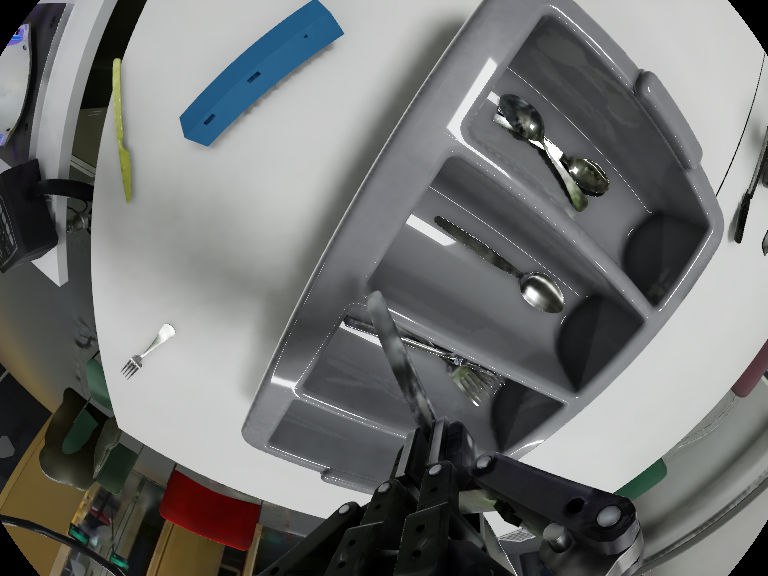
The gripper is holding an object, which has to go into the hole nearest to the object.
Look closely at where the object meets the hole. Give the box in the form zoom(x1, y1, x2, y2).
zoom(110, 0, 470, 360)
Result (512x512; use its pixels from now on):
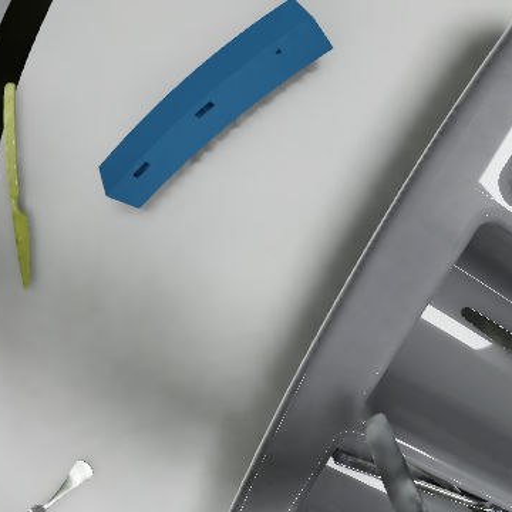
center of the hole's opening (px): (204, 110)
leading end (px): (372, 419)
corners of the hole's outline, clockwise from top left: (194, 115), (210, 101), (215, 105), (199, 118)
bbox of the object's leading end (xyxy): [359, 411, 385, 426]
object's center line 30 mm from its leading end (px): (403, 487)
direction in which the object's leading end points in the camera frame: [-0.39, -0.83, 0.41]
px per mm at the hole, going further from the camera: 1.3
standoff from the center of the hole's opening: 19.18 cm
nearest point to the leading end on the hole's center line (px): (371, 420)
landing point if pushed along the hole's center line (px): (205, 109)
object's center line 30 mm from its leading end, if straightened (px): (409, 486)
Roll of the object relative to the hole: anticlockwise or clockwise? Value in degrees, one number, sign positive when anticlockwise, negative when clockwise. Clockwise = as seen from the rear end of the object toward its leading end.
0
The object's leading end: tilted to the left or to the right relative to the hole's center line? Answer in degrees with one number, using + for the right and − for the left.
5
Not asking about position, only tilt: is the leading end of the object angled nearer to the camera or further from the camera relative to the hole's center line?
further
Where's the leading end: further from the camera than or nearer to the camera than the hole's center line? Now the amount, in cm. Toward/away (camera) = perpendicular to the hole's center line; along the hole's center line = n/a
nearer, 0.04 cm
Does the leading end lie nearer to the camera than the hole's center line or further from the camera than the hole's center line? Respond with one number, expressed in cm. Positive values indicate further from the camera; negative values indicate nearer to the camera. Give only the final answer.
-0.04
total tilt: 20°
